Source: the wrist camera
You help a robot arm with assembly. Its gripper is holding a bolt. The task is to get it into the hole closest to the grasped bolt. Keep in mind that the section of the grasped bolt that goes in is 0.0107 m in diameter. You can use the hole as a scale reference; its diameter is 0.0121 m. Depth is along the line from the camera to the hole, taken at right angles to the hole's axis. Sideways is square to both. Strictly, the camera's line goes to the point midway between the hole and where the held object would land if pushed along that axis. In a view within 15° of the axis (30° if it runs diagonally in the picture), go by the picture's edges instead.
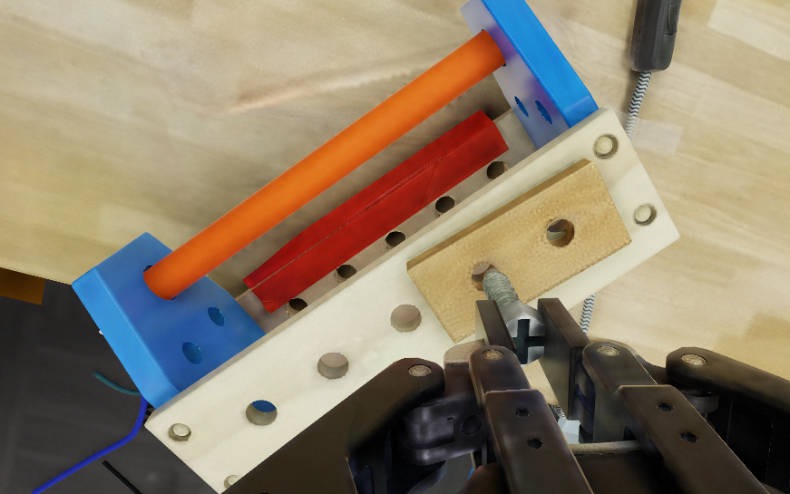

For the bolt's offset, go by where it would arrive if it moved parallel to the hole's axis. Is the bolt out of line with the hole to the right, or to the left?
right
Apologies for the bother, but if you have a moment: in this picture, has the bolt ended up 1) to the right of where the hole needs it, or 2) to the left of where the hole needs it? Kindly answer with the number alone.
1
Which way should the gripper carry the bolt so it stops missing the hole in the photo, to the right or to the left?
It should carry it to the left.
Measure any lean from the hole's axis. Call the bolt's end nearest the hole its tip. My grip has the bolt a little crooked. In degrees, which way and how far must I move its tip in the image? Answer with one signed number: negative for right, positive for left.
1.8°
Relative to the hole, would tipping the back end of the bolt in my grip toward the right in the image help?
Yes
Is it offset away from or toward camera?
Toward
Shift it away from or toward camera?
Away
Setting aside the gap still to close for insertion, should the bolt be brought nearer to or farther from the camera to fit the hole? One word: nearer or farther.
farther
